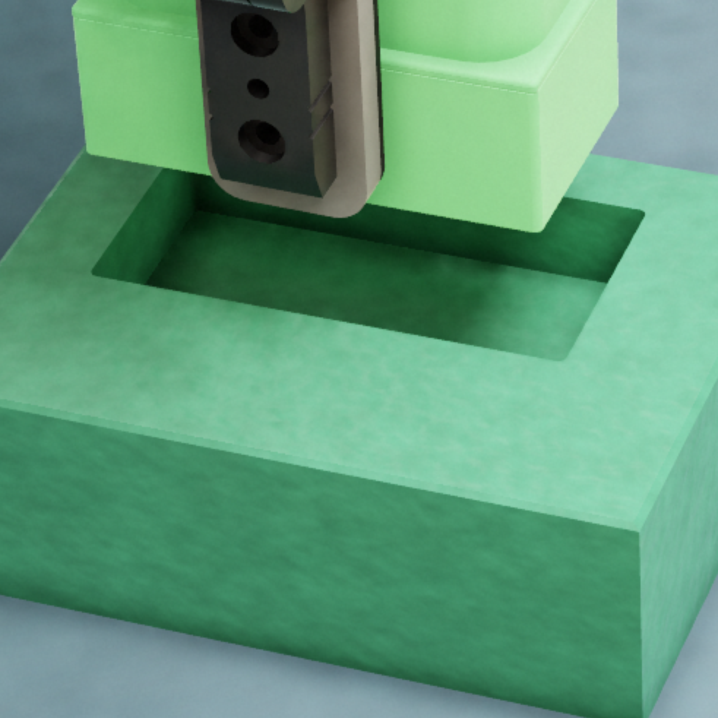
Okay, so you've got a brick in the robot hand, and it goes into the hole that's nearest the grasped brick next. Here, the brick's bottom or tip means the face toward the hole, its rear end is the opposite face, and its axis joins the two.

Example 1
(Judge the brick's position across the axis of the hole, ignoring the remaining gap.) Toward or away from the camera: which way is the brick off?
Away from the camera
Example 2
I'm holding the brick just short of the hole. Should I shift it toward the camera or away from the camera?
I should shift it toward the camera.
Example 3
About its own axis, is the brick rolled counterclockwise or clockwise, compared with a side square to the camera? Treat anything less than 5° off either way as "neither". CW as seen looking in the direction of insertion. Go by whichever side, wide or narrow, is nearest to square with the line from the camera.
clockwise
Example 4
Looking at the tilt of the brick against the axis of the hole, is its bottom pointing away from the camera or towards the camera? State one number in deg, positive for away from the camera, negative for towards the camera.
-1
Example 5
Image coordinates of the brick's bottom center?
[353, 128]
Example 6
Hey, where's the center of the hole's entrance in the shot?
[369, 242]
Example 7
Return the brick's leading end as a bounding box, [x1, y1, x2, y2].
[84, 29, 620, 234]
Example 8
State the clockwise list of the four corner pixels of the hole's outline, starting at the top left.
[188, 131], [647, 211], [564, 362], [88, 274]
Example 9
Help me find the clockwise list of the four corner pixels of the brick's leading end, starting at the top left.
[179, 29], [620, 103], [540, 234], [84, 153]
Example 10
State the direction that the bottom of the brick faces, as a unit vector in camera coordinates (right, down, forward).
[0.05, 0.81, 0.59]
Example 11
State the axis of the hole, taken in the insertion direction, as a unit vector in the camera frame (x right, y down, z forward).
[0.05, 0.80, 0.60]
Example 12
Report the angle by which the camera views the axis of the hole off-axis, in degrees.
54°
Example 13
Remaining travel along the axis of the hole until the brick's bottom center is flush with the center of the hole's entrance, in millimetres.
16.9 mm
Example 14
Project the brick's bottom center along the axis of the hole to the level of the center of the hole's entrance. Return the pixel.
[359, 232]
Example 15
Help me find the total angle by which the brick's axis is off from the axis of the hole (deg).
1°
